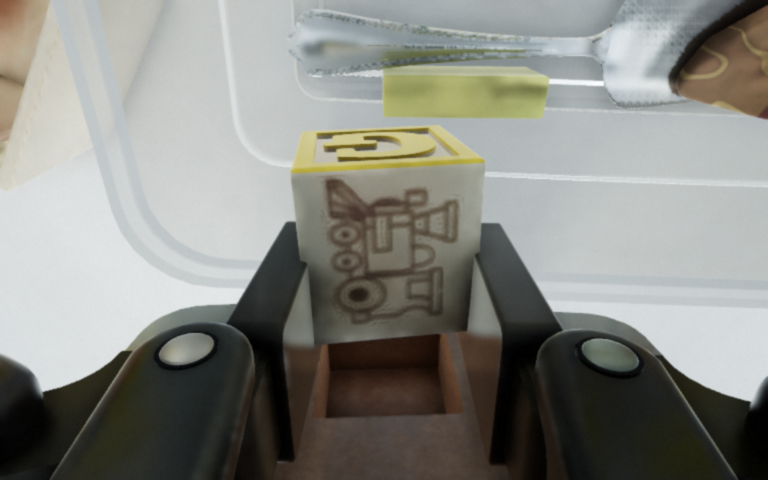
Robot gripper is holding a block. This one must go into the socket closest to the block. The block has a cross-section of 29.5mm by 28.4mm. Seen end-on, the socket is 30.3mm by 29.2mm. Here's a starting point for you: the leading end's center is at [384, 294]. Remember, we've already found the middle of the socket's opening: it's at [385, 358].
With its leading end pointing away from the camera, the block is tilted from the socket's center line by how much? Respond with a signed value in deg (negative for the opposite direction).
-4
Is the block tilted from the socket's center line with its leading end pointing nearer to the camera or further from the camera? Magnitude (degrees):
4 deg nearer
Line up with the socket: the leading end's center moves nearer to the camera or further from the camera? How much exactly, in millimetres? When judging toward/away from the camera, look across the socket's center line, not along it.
0.5 mm further
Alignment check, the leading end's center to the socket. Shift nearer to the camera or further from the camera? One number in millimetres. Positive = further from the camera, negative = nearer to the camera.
0.5
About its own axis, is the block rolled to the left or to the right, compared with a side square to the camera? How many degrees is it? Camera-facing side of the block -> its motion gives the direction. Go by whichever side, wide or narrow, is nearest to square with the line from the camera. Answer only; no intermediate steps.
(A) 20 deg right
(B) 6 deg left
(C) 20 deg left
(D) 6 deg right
D
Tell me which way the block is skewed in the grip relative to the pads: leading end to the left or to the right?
Right
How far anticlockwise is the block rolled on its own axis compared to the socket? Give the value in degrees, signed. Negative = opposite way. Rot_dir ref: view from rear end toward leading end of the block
5
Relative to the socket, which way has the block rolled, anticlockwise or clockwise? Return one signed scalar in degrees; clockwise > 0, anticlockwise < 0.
-5
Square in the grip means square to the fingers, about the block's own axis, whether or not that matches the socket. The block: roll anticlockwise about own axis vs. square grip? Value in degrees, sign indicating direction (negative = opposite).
7
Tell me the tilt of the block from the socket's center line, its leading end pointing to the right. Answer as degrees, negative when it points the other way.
1
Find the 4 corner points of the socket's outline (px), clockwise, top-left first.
[325, 317], [441, 314], [464, 413], [311, 418]
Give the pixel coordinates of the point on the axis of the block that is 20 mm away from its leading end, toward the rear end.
[381, 200]
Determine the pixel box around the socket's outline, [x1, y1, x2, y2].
[311, 314, 464, 418]
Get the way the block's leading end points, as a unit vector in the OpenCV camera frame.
[0.02, 0.91, 0.42]
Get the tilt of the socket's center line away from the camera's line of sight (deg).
46
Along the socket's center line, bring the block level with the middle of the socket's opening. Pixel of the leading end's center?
[384, 360]
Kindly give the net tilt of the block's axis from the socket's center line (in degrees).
4
